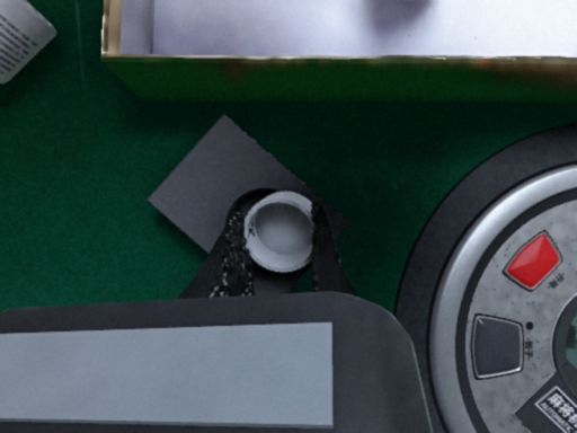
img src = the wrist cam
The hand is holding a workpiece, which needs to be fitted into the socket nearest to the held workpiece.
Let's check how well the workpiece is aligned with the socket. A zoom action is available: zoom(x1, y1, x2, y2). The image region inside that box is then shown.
zoom(170, 140, 380, 350)
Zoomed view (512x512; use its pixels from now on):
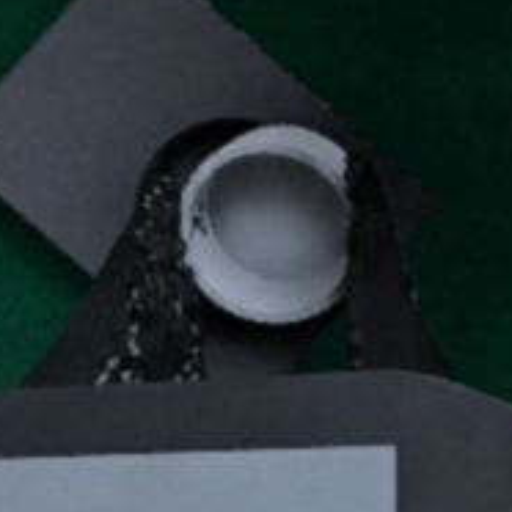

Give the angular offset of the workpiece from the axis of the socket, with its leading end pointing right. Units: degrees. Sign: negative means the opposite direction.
11

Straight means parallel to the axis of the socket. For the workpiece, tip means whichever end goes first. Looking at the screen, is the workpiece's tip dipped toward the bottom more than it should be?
No

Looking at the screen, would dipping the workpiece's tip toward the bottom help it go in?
Yes

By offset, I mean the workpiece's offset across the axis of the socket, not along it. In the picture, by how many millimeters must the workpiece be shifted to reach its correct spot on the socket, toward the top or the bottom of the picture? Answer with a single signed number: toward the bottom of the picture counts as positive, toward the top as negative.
+1.1 mm

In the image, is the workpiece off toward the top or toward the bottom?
Top

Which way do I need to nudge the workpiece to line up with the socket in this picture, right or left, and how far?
Left, 9.9 mm

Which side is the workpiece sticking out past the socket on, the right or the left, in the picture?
right
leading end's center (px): (285, 207)
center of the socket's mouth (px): (231, 214)
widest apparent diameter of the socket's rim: 195 px
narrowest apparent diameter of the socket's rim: 193 px
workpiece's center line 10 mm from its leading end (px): (275, 224)

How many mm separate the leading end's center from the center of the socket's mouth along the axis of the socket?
Unclear from nearly end-on: probably 1 to 17 mm. A look from the side would help.
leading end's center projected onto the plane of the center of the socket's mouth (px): (284, 208)
